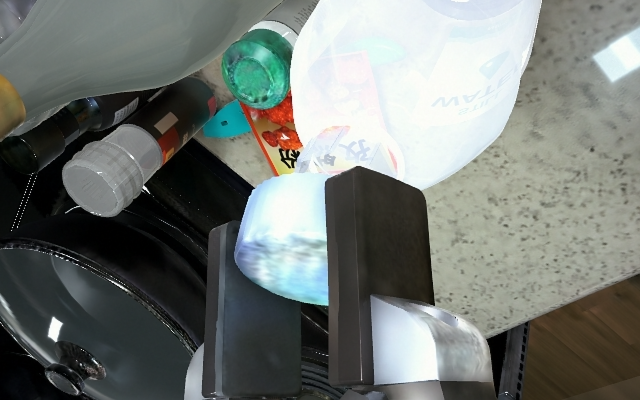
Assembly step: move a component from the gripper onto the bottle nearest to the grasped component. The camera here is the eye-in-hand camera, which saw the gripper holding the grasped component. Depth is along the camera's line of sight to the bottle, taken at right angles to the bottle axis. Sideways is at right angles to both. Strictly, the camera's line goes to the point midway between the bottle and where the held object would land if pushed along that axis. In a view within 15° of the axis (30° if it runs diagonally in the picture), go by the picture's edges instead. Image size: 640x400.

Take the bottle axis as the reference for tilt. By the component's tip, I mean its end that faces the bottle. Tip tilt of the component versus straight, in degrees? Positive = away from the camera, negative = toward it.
-12°
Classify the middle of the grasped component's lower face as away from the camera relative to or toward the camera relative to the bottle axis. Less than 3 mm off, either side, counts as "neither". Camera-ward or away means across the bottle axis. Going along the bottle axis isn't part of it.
toward
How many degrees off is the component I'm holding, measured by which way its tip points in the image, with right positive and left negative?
-15°
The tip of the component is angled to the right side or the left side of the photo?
It is angled to the left side.
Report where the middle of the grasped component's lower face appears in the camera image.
[322, 216]
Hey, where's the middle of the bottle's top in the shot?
[337, 192]
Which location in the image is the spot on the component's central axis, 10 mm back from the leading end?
[314, 257]
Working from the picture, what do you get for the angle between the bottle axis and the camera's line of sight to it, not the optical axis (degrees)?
43°
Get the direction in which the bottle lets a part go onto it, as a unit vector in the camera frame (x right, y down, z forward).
[0.35, -0.60, 0.72]
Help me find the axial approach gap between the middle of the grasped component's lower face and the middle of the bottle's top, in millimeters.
24.8 mm
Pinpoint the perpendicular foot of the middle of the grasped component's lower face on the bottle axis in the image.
[302, 254]
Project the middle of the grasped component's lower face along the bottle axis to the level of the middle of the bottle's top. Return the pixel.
[357, 154]
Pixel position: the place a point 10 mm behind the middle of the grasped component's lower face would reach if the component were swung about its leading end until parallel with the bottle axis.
[305, 247]
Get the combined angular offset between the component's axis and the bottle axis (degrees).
19°
